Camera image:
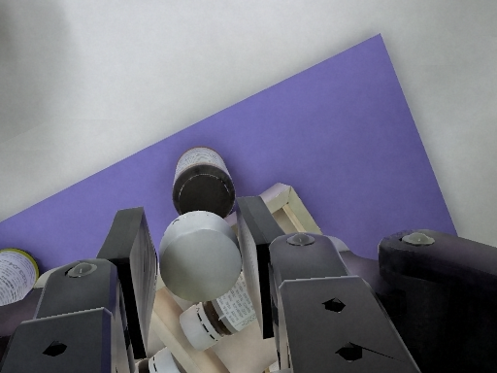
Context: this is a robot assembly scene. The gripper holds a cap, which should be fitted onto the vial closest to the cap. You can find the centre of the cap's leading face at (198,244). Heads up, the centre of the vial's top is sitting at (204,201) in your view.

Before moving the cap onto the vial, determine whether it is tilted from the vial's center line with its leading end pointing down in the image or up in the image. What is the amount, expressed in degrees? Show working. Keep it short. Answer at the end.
Leading end at (198,244)
10 mm back along its center line: (200,260)
If it were straight, that would be at (199,256)
The difference has a component of 4.5 px down in the image
At about 3.62 px/mm, that's 4.5 / 3.62 = 1.2 mm
Its rear end leans asin(1.2 / 10) = 7° that way, so its leading end points up in the image
=> 7 degrees up
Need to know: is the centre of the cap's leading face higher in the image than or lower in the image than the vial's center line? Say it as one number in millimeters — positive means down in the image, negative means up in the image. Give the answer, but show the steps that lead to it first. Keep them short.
Leading end at (198,244), vial at (204,201)
Gap along the axis ≈ 35.7 mm
Pushed straight on, it lands at (197,213)
Its miss has a component of 11.6 px down in the image
Scale that way ≈ 2.73 px/mm
Offset = 11.6 / 2.73 = 4.2 mm
=> +4.2
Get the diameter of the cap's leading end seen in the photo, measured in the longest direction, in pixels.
74
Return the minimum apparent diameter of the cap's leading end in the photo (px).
66
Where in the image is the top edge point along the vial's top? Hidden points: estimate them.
(204,176)
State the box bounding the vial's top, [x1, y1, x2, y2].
[179, 176, 229, 226]
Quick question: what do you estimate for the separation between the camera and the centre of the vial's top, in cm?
16.8 cm
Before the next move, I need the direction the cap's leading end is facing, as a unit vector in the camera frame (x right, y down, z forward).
[-0.15, -0.31, 0.94]
